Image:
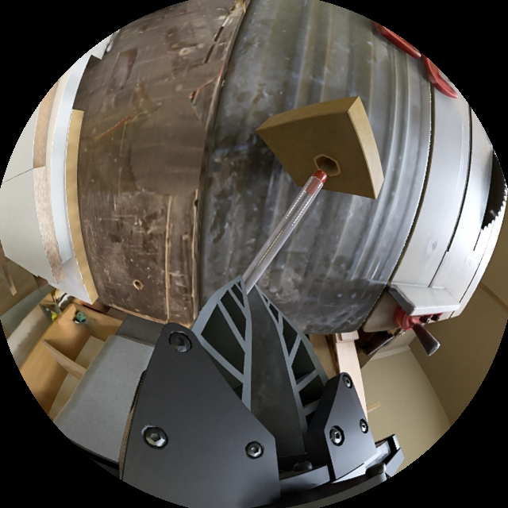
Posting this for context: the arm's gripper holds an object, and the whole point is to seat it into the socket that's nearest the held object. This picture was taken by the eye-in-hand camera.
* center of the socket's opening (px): (326, 165)
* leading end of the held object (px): (322, 172)
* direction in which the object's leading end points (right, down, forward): [0.56, -0.81, -0.16]
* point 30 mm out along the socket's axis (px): (300, 205)
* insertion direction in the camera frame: [0.57, -0.82, 0.05]
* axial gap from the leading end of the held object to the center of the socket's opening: 7.7 mm
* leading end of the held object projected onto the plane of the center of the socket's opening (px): (328, 163)
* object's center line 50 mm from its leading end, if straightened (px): (268, 252)

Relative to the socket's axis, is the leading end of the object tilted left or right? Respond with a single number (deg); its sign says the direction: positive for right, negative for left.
0

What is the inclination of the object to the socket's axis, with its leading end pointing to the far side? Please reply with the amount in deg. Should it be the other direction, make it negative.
-12

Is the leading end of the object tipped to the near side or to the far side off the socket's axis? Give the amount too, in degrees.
near side, 12°
